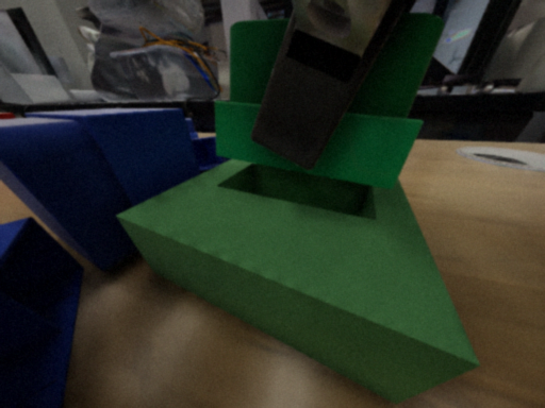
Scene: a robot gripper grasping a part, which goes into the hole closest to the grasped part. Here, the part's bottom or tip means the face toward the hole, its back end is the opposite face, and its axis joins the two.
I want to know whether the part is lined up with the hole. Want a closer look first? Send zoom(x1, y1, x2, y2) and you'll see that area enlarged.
zoom(160, 20, 480, 340)
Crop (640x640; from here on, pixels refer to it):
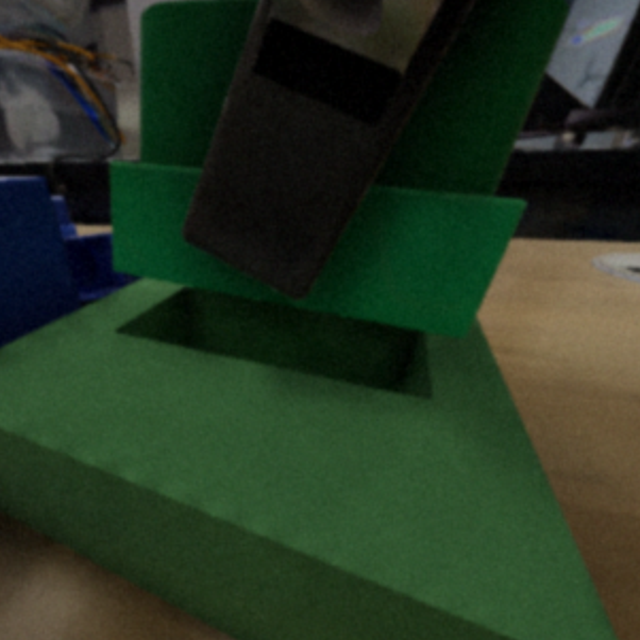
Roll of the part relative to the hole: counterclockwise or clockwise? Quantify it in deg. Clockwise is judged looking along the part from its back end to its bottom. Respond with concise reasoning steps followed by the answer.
Across its bottom, its midline runs from (152, 262) to (442, 315)
Matched to the hole, that would run from (158, 261) to (445, 318)
So it's rolled about 5° counterclockwise
Answer: 5° counterclockwise
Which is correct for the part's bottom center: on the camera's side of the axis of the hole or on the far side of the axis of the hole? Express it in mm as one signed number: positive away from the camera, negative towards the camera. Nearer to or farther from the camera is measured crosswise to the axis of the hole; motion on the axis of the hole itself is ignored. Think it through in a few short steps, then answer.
Bottom at (280, 286), hole at (270, 325)
Gap along the axis ≈ 9.8 mm
Pushed straight in, it lands at (277, 327)
Its miss has a component of 1.7 px towards the camera
Scale that way ≈ 1.87 px/mm
Offset = 1.7 / 1.87 = 0.9 mm
Answer: -0.9
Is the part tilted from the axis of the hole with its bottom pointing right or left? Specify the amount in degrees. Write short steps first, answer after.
Bottom at (280, 286)
10 mm back along its center line: (290, 236)
If it were straight, that would be at (284, 237)
The difference has a component of 5.6 px right
At about 5.06 px/mm, that's 5.6 / 5.06 = 1.1 mm
Its back end leans asin(1.1 / 10) = 6° that way, so its bottom points left
Answer: 6° left
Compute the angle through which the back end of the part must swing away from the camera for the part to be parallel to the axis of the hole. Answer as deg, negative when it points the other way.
-8
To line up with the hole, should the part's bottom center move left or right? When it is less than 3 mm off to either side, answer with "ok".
ok
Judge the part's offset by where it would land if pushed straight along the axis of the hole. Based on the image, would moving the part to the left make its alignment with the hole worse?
No
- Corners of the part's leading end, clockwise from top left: (111, 271), (181, 257), (426, 299), (467, 340)
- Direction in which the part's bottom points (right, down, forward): [-0.11, 0.89, 0.44]
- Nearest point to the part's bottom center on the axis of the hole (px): (272, 284)
